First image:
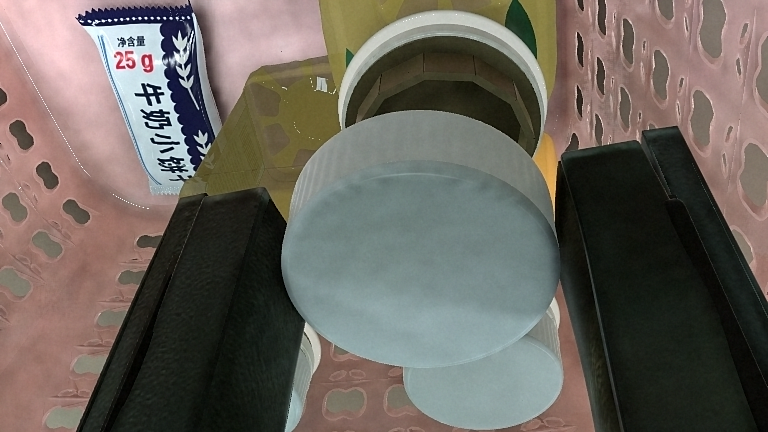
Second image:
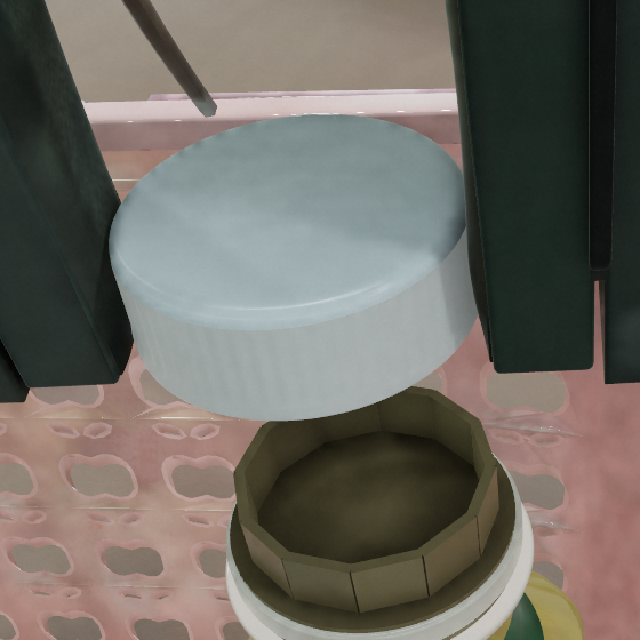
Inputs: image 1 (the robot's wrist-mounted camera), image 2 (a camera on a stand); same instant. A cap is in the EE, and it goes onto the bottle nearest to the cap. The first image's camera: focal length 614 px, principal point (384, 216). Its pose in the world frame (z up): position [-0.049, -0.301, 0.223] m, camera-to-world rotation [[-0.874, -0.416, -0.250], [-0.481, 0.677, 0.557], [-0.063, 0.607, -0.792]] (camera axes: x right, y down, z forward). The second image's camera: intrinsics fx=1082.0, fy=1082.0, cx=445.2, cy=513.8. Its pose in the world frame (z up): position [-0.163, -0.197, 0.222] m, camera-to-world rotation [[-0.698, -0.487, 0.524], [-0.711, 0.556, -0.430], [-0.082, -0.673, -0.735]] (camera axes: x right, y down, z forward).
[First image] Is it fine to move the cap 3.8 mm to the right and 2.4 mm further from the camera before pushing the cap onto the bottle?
Yes. It's already straight, so go ahead.
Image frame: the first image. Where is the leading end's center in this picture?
(419, 223)
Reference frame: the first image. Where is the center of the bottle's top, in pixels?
(442, 155)
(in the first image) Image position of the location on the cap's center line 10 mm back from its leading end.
(418, 269)
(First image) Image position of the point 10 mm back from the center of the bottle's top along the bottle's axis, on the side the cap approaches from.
(443, 186)
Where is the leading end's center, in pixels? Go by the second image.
(309, 302)
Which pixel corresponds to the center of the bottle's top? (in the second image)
(363, 467)
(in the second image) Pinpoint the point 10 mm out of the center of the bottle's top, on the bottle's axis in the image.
(352, 408)
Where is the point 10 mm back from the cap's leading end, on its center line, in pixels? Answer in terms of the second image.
(292, 225)
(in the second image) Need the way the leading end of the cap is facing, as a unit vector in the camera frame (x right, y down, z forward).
[0.08, 0.66, 0.75]
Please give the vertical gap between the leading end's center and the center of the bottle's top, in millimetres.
23.3
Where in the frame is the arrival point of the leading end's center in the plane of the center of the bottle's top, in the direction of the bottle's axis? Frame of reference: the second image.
(341, 451)
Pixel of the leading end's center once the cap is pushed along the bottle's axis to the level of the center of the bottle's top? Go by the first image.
(421, 144)
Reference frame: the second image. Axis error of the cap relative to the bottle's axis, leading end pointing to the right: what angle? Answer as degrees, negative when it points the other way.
0
